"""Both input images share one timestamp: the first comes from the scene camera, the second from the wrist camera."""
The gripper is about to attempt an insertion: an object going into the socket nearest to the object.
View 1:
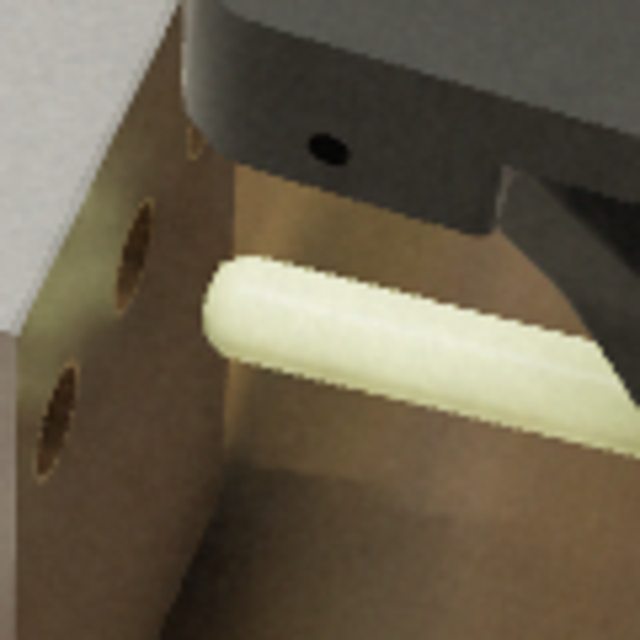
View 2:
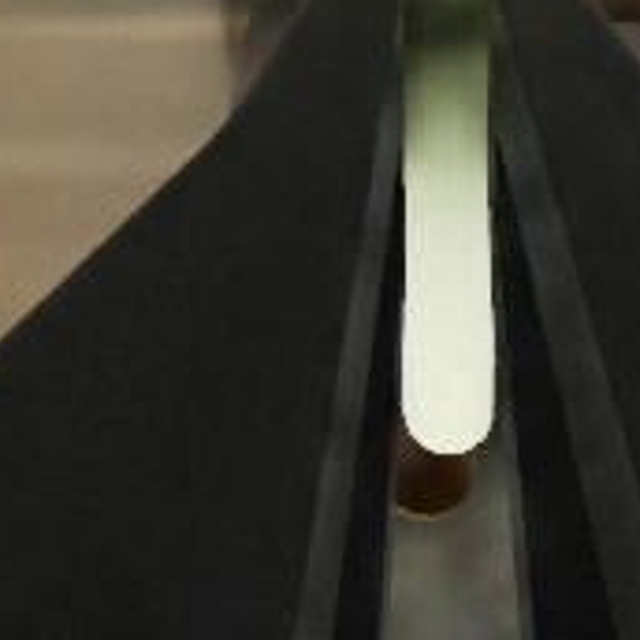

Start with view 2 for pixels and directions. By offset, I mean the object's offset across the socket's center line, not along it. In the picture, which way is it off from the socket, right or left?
right
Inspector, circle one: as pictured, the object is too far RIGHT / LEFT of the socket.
Right
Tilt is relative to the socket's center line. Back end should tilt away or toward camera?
away
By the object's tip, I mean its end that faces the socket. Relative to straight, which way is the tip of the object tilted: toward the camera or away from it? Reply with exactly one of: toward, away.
away
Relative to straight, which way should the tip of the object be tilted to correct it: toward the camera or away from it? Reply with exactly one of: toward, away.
toward
